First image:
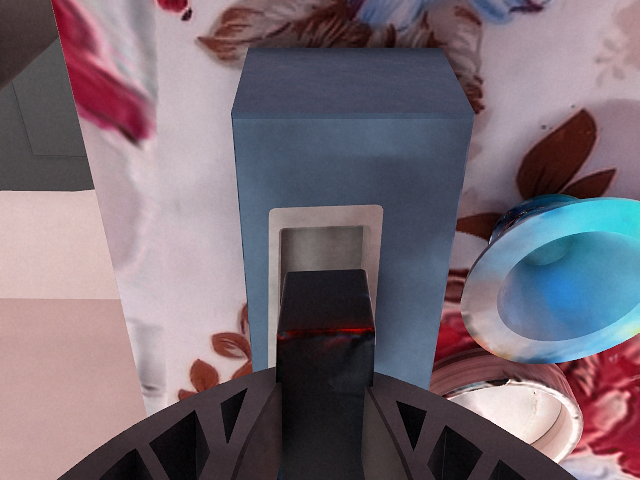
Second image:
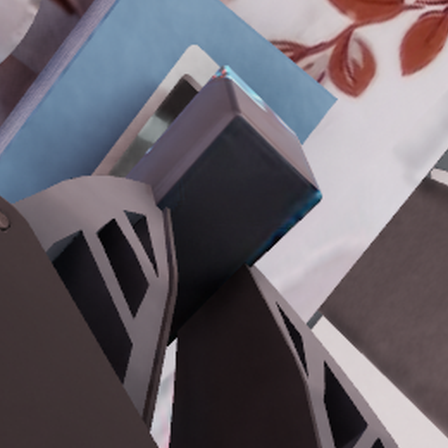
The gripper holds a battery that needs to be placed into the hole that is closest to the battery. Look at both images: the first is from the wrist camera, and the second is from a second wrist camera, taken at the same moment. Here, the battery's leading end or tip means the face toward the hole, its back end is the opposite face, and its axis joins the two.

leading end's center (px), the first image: [320, 357]
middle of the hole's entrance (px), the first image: [319, 308]
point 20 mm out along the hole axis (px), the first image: [320, 376]
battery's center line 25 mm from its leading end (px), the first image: [320, 431]
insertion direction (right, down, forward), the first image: [-0.01, -0.58, 0.81]
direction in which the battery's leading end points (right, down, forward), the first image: [0.00, -0.35, 0.93]
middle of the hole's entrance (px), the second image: [153, 203]
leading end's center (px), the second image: [182, 186]
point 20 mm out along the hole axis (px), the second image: [173, 230]
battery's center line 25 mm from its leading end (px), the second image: [189, 254]
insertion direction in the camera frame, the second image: [-0.17, -0.22, 0.96]
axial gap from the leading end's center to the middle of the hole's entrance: 9.3 mm
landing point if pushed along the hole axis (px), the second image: [172, 176]
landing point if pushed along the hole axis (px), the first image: [320, 328]
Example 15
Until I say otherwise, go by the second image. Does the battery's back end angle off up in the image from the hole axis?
no
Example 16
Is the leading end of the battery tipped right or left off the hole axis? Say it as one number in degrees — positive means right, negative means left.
9
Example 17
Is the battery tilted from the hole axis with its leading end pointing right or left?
right
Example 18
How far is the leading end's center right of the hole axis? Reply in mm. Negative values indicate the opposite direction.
3.6
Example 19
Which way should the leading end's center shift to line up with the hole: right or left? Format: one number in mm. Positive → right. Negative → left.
-3.6
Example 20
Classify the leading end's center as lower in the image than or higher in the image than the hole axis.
higher
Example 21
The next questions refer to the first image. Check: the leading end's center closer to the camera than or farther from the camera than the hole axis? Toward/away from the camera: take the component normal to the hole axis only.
farther
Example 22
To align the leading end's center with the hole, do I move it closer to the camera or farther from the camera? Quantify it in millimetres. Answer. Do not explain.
closer, 6.1 mm
